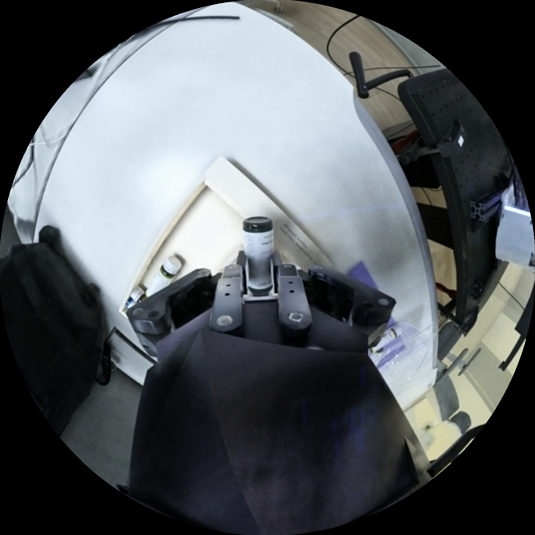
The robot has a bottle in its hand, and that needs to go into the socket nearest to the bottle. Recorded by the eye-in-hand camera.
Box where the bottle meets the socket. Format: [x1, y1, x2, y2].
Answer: [200, 220, 320, 340]
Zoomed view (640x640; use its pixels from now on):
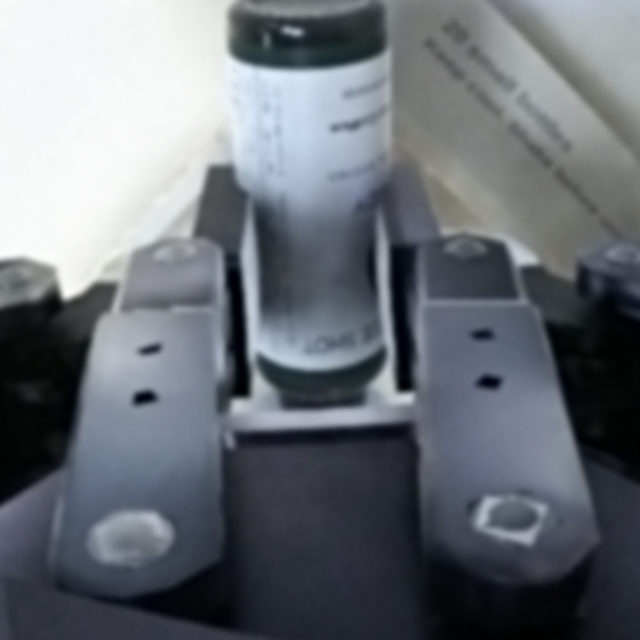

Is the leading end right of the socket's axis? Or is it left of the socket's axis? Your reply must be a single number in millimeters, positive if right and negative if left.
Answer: 0.3

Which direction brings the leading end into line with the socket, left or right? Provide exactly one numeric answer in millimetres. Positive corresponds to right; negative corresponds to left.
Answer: -0.3

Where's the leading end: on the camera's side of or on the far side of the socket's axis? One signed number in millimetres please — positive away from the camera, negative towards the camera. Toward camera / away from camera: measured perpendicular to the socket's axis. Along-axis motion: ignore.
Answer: 1.5

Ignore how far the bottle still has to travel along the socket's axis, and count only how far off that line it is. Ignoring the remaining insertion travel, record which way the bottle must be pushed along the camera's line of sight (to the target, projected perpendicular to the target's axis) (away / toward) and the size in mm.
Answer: Toward, 1.5 mm

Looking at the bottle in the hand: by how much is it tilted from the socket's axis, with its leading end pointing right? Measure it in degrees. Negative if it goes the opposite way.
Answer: 0

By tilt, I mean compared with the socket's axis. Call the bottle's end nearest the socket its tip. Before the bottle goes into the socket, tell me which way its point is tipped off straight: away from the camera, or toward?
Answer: Away
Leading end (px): (322, 393)
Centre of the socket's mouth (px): (321, 411)
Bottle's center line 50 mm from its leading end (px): (311, 127)
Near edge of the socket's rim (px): (323, 449)
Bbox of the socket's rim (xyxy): [253, 377, 390, 449]
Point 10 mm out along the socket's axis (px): (319, 361)
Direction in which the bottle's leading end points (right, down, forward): [0.02, 0.87, 0.49]
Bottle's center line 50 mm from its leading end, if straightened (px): (313, 114)
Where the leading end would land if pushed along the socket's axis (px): (323, 407)
